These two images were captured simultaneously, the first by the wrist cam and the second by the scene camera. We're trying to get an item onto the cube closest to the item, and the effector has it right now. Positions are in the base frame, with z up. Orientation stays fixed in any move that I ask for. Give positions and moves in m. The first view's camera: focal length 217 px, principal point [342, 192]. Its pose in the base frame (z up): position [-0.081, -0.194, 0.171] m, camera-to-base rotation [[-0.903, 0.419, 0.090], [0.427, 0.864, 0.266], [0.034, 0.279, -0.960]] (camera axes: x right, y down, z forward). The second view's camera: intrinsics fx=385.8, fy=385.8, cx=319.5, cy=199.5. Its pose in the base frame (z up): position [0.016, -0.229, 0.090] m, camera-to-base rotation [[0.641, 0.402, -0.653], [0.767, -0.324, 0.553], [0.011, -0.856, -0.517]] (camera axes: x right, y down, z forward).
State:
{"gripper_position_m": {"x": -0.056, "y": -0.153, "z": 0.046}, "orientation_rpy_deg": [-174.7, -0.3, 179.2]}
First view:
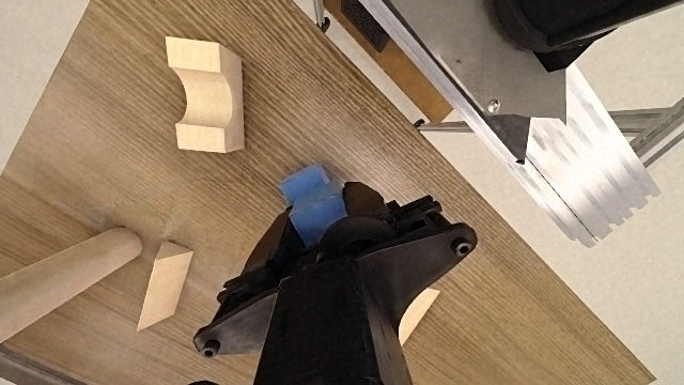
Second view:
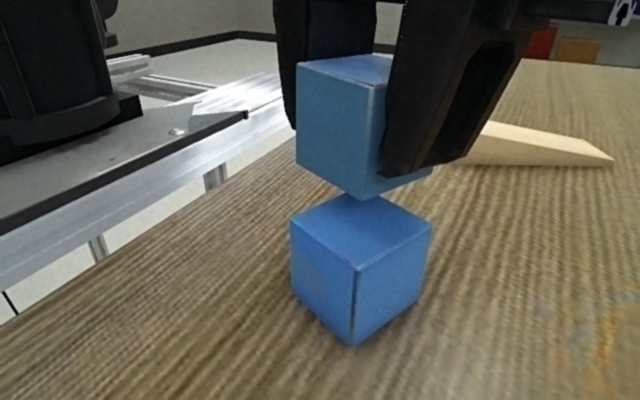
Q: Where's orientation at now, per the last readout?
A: [-174.7, -0.3, 179.2]

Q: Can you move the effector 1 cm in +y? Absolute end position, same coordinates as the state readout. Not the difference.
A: {"x": -0.056, "y": -0.143, "z": 0.046}

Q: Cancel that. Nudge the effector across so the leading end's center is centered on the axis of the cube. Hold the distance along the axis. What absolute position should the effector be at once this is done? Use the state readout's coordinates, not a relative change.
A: {"x": -0.046, "y": -0.163, "z": 0.046}
